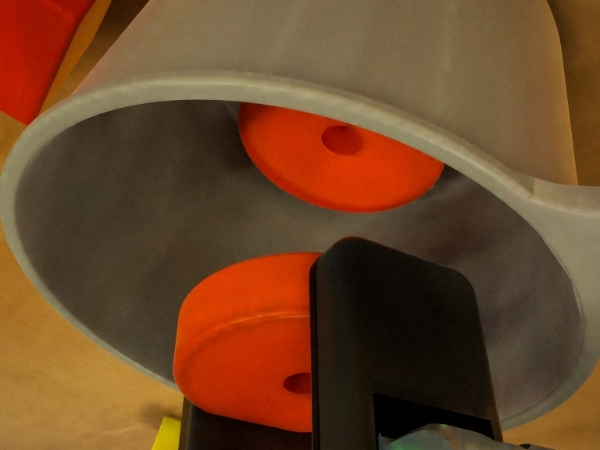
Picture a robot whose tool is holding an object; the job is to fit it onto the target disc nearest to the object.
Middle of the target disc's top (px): x=338, y=145
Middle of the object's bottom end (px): x=305, y=321
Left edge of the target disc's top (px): x=235, y=117
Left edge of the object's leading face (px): x=179, y=312
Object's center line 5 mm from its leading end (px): x=306, y=351
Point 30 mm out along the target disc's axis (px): x=298, y=285
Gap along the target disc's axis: 34.3 mm
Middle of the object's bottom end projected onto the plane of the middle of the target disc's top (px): x=350, y=157
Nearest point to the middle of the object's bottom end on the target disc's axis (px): x=291, y=309
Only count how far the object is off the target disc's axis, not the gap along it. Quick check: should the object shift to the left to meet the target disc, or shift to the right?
It should shift to the left.
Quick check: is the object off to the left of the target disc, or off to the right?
It's off to the right.
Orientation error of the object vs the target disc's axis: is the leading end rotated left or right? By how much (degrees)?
14° left
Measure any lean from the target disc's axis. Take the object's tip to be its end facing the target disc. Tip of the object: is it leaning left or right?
Left.
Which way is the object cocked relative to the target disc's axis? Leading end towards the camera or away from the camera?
Away
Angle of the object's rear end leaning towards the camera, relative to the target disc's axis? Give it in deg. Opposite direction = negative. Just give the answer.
2
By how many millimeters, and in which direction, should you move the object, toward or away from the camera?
2.2 mm toward the camera
